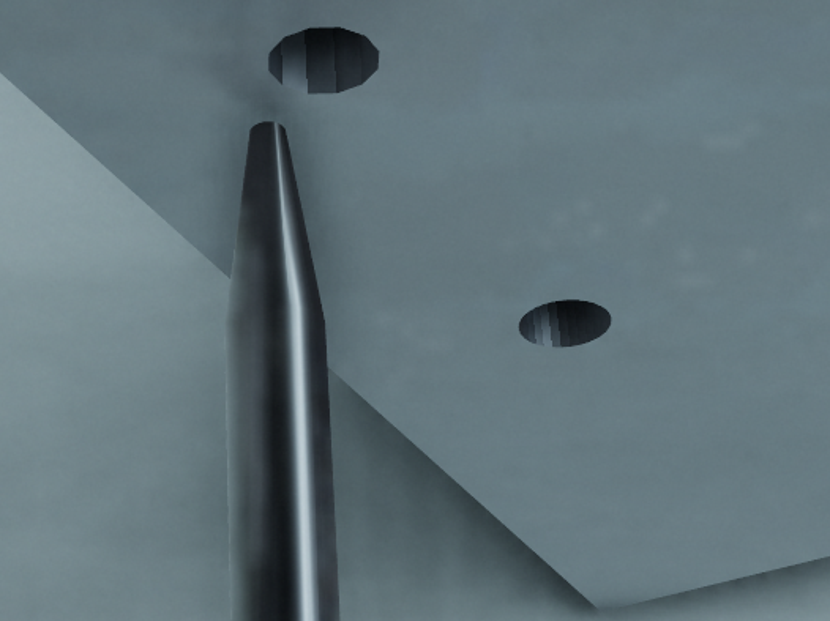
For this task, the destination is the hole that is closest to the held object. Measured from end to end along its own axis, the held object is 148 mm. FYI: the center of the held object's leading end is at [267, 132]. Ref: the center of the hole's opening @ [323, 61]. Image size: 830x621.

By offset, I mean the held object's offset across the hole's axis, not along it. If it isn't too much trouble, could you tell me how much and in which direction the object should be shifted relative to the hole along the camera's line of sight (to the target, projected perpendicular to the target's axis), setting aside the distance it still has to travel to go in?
3.8 mm toward the camera
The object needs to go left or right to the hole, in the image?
Right
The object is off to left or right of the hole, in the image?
Left
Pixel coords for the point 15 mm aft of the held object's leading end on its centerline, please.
[277, 402]
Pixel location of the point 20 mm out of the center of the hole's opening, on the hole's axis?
[342, 431]
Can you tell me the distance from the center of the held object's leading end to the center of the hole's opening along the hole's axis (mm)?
1.4 mm
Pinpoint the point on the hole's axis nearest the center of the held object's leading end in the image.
[324, 84]
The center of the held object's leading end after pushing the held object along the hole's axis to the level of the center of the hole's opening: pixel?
[267, 109]
